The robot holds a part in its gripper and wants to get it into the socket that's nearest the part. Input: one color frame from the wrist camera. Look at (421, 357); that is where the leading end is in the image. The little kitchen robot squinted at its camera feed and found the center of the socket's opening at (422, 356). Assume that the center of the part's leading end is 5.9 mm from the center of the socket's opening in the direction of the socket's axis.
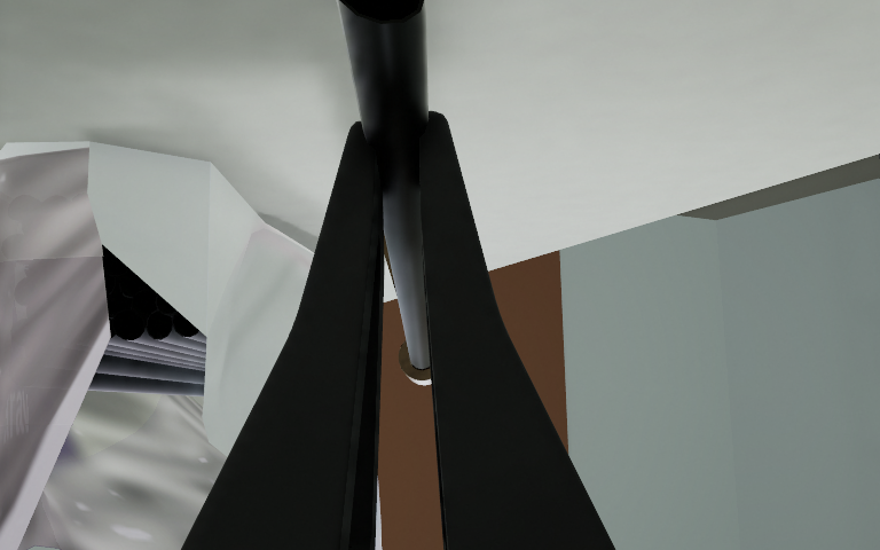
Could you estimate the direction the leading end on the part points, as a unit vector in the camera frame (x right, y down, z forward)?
[0.00, 0.25, 0.97]
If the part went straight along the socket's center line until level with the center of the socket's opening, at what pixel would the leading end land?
(422, 358)
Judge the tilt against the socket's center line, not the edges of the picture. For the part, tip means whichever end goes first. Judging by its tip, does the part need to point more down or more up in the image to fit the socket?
up
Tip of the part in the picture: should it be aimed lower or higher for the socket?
higher
